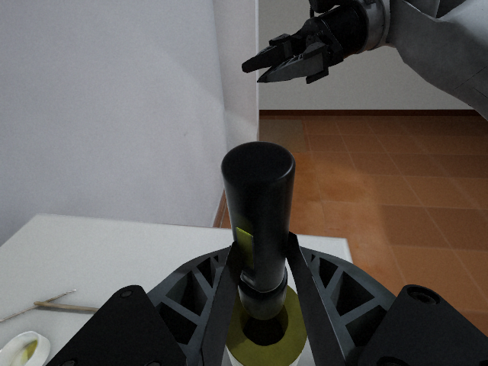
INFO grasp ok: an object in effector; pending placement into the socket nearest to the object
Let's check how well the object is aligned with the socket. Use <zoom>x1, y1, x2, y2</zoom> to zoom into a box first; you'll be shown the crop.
<zoom>160, 166, 360, 366</zoom>
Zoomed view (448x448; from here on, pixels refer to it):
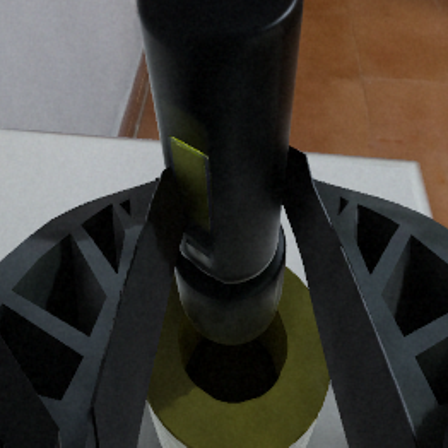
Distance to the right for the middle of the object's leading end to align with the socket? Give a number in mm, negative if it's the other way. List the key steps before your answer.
Bottom at (229, 291), socket at (232, 337)
Gap along the axis ≈ 5.9 mm
Pushed straight in, it lands at (229, 299)
Its miss has a component of 3.3 px to the left
Scale that way ≈ 3.21 px/mm
Offset = 3.3 / 3.21 = 1.0 mm
Answer: 1.0
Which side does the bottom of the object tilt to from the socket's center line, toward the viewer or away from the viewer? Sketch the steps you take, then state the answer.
If it were straight, the object would be seen about 23° from end-on
It's seen about 21° from end-on
Its back end leans 23 - 21 = 2° toward the viewer, so its bottom points away from the viewer
Answer: Away
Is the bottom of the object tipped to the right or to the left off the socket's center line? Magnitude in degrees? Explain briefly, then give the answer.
Bottom at (229, 291)
50 mm back along its center line: (226, 211)
If it were straight, that would be at (230, 202)
The difference has a component of 3.3 px to the left
At about 4.03 px/mm, that's 3.3 / 4.03 = 0.8 mm
Its back end leans asin(0.8 / 50) = 1° that way, so its bottom points to the right
Answer: Right, 1°
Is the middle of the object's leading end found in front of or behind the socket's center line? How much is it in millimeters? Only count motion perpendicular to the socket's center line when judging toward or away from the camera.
Behind, 11.2 mm
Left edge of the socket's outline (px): (177, 334)
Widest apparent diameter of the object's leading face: 102 px
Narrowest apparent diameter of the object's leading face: 96 px
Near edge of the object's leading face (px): (228, 345)
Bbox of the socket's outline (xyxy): [177, 282, 287, 403]
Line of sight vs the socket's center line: 19°
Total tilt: 3°
